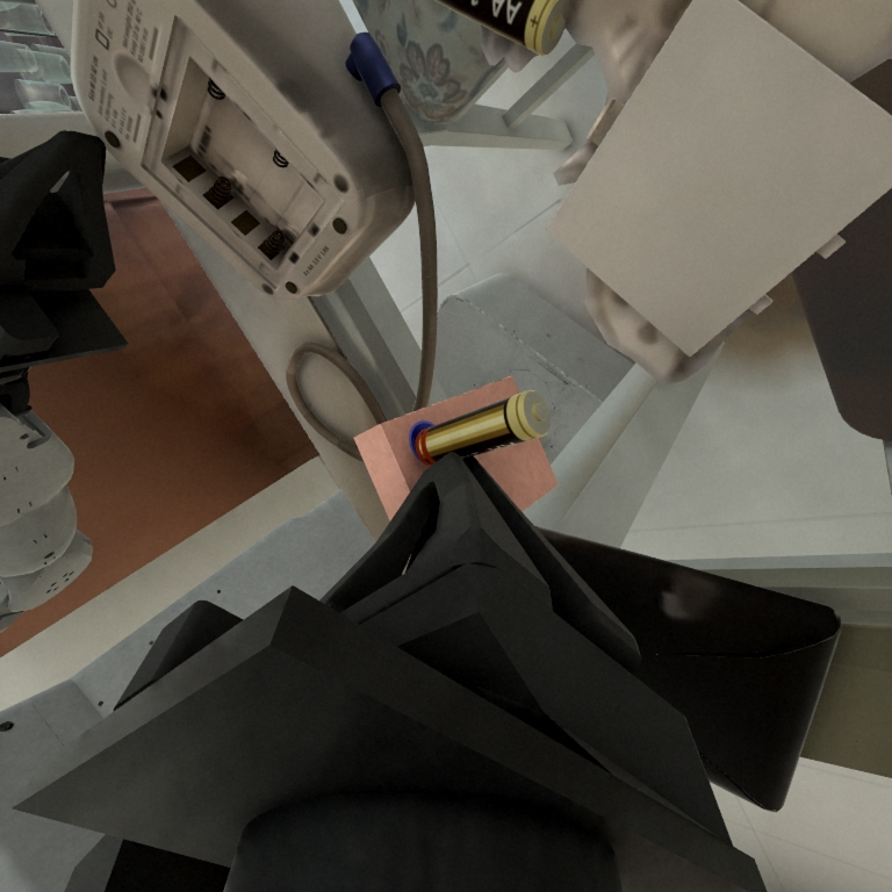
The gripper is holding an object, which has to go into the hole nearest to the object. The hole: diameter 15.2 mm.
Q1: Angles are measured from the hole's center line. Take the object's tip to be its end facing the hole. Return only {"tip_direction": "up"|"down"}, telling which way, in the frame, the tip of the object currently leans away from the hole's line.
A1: {"tip_direction": "up"}

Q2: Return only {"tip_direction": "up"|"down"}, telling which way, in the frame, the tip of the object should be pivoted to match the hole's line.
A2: {"tip_direction": "down"}

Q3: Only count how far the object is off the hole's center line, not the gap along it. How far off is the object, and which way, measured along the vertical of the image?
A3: 2 mm toward the bottom

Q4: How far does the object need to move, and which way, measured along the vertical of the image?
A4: 2 mm toward the top

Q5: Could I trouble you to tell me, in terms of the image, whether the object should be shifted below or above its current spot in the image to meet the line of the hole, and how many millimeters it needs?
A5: Above, 2 mm

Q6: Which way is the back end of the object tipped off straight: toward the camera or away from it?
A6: The back end is tipped away from the camera.

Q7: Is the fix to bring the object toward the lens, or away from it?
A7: Away from the lens, 3 mm.

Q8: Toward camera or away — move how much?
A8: 3 mm away from the camera.
